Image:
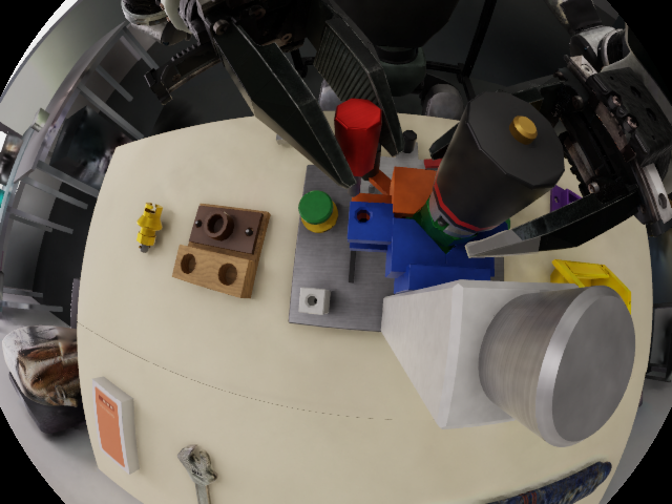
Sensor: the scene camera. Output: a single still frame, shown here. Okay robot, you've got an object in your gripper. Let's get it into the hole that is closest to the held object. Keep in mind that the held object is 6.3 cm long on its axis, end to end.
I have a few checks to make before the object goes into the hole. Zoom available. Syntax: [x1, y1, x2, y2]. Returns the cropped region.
[300, 140, 410, 250]
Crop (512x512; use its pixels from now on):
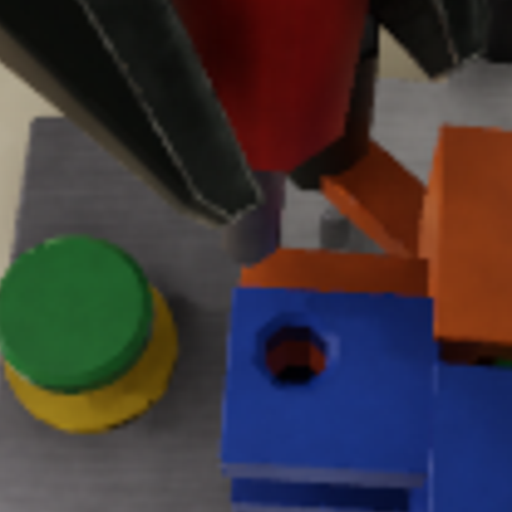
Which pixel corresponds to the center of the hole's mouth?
(295, 351)
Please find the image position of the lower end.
(247, 258)
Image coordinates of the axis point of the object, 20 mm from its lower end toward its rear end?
(253, 173)
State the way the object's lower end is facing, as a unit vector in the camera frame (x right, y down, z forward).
[0.03, 0.22, 0.98]
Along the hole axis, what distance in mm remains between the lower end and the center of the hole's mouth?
7.5 mm
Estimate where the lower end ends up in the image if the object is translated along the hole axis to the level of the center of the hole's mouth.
(249, 283)
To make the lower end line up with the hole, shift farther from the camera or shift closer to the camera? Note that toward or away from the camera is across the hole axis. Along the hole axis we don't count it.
closer
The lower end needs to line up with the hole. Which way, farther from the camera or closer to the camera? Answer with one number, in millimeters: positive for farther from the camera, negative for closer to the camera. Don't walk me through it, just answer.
-9.0
